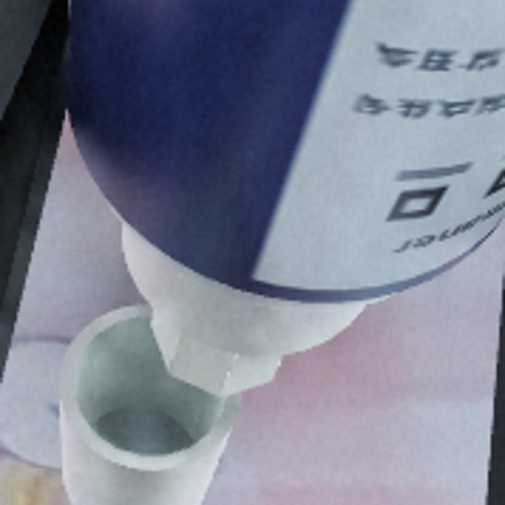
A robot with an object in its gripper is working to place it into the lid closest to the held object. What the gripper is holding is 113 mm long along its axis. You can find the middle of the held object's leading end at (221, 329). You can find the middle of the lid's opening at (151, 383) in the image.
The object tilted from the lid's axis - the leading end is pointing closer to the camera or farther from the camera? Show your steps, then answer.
If it were straight, the object would be seen about 30° from end-on
It's seen about 23° from end-on
Its tail end leans 30 - 23 = 7° closer to the camera, so its leading end points farther from the camera
So: farther
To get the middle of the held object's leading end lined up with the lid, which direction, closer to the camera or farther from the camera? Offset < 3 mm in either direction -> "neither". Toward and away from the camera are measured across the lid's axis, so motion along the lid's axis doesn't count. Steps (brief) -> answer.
Leading end at (221, 329), lid at (151, 383)
Gap along the axis ≈ 6.5 mm
Pushed straight in, it lands at (213, 359)
Its miss has a component of 36.5 px farther from the camera
Scale that way ≈ 8.87 px/mm
Offset = 36.5 / 8.87 = 4.1 mm
So: closer
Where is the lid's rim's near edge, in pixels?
(134, 454)
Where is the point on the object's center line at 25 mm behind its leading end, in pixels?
(261, 211)
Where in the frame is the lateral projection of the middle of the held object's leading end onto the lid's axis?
(156, 353)
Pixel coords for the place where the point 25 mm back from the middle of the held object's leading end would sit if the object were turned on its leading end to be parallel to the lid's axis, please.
(260, 180)
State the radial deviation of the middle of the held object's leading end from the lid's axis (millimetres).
7.1
